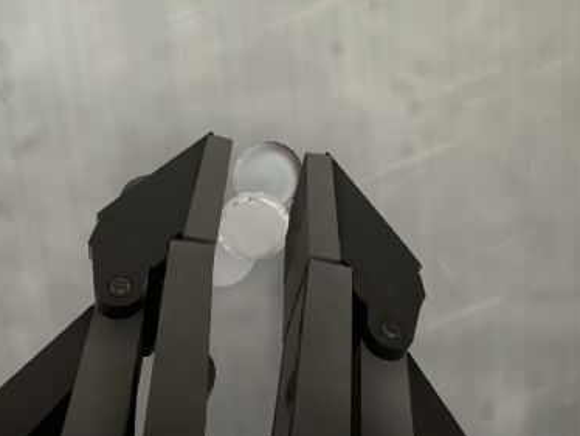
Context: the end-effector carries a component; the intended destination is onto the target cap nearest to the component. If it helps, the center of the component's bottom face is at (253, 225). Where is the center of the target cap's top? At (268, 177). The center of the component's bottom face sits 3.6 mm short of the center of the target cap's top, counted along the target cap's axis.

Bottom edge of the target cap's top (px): (268, 213)
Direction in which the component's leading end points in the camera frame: [-0.04, -0.42, 0.91]
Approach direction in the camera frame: [-0.05, -0.16, 0.99]
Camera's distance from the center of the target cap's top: 14.8 cm
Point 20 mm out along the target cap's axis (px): (273, 186)
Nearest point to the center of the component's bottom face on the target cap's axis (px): (269, 178)
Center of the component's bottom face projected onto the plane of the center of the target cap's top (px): (253, 222)
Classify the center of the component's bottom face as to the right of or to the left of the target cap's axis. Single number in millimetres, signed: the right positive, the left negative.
-4
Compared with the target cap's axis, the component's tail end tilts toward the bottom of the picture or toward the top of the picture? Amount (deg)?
Unclear from this view: probably between 3.0° down and 38.0° down. A closer look or another angle would help.
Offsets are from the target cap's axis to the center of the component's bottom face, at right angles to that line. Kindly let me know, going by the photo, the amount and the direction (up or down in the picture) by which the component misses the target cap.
Down, 12 mm
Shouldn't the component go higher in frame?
Yes
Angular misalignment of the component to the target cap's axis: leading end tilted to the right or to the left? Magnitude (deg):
Can't tell exactly from this view: probably between 26.0° left and 10.0° right. I'd look again from closer, or from another side.
